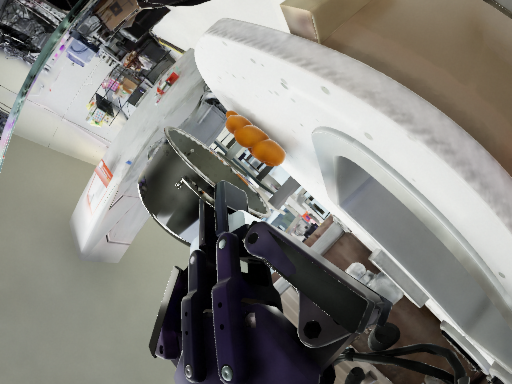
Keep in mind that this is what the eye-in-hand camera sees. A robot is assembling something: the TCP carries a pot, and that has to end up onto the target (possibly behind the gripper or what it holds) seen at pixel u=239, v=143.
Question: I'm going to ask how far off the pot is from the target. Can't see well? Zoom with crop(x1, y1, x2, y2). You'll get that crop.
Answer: crop(140, 110, 280, 250)
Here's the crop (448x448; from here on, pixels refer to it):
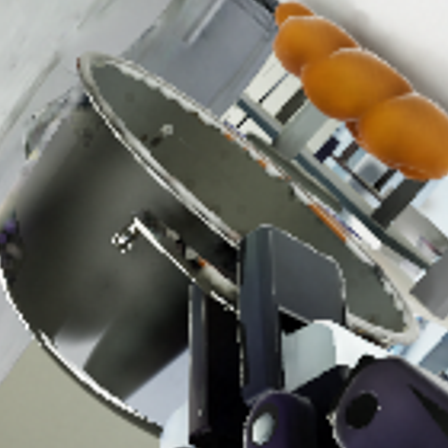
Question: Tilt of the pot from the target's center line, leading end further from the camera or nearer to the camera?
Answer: Nearer
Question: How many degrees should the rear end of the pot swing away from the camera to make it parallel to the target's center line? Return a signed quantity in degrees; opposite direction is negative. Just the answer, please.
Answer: -3
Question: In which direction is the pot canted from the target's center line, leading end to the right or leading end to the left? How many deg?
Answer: Left, 1°
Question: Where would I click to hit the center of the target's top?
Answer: [319, 108]
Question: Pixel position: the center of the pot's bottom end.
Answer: [258, 186]
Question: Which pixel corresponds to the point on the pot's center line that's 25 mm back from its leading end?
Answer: [206, 247]
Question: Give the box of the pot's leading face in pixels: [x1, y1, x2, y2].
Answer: [81, 49, 420, 340]
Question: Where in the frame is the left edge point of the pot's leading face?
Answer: [96, 49]
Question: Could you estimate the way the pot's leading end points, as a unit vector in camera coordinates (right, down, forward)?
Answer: [0.66, -0.73, -0.15]
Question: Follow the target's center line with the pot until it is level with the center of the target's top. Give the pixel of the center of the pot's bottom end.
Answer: [323, 111]
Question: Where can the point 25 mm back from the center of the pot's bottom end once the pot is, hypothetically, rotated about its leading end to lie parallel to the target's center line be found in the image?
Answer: [205, 247]
